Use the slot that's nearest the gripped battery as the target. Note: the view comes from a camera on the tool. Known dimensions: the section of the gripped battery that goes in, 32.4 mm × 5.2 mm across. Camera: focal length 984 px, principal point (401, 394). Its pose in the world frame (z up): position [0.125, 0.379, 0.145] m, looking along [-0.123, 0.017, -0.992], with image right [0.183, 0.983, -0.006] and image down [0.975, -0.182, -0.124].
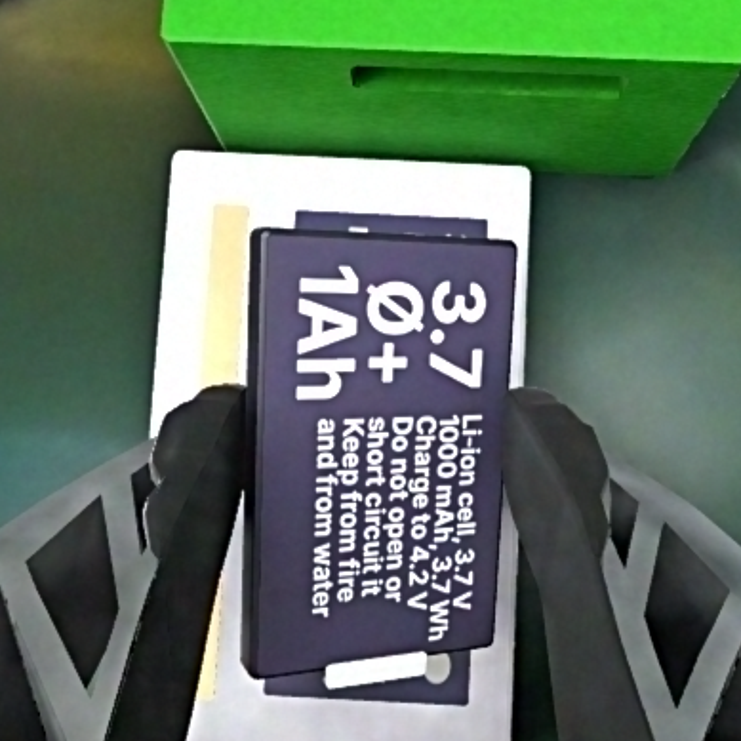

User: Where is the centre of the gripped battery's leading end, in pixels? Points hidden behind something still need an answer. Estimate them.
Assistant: (390, 233)
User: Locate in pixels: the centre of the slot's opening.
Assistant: (487, 82)
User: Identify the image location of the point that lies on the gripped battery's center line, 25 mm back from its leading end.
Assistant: (381, 445)
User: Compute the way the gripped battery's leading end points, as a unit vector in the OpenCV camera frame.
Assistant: [0.04, -0.99, -0.15]
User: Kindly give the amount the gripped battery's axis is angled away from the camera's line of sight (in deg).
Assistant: 89
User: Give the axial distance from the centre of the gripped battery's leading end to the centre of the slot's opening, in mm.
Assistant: 21
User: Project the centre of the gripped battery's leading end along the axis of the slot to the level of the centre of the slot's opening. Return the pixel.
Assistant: (399, 64)
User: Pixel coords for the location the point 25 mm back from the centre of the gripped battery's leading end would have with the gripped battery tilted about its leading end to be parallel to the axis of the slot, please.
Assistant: (377, 448)
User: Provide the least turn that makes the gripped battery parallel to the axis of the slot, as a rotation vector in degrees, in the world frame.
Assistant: [-4, -15, 0]
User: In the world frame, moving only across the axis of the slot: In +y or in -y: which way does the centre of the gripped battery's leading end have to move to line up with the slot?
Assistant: +y
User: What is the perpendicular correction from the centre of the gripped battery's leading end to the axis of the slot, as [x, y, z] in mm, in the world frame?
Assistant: [2.5, 10.4, -3.6]
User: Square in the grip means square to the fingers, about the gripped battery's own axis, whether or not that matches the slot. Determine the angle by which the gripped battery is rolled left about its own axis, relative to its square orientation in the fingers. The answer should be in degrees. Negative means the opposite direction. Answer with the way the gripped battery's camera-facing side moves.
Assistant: -23
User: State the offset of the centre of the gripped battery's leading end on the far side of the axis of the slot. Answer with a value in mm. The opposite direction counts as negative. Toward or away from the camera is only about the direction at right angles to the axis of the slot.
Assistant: -4
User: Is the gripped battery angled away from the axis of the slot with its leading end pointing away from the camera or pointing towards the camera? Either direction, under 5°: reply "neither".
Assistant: Towards
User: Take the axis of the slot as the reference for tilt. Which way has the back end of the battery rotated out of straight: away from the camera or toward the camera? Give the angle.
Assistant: Away from the camera, 15°
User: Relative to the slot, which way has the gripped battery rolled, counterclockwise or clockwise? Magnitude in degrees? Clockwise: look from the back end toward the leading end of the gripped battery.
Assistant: 26° clockwise
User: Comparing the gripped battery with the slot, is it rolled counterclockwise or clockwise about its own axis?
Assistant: Clockwise
